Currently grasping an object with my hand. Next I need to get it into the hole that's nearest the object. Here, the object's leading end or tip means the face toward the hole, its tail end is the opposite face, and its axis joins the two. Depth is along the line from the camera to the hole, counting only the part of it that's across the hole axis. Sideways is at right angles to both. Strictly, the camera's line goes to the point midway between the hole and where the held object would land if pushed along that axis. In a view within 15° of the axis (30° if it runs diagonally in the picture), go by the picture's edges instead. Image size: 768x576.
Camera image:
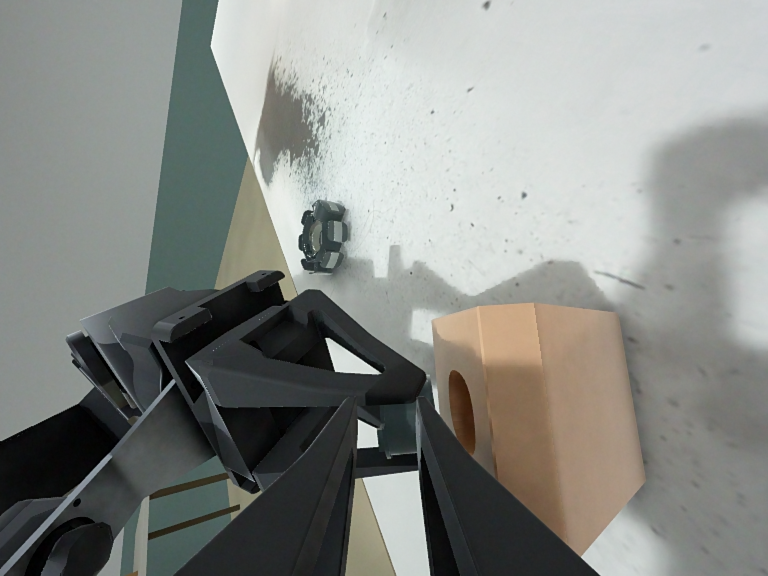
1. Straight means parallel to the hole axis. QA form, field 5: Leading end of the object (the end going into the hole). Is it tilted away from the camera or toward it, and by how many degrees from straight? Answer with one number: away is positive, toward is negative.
-9°
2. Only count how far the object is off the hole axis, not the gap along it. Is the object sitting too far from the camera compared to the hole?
Yes
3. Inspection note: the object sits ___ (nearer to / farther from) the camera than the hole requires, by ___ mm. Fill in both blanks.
Farther from, 8.1 mm
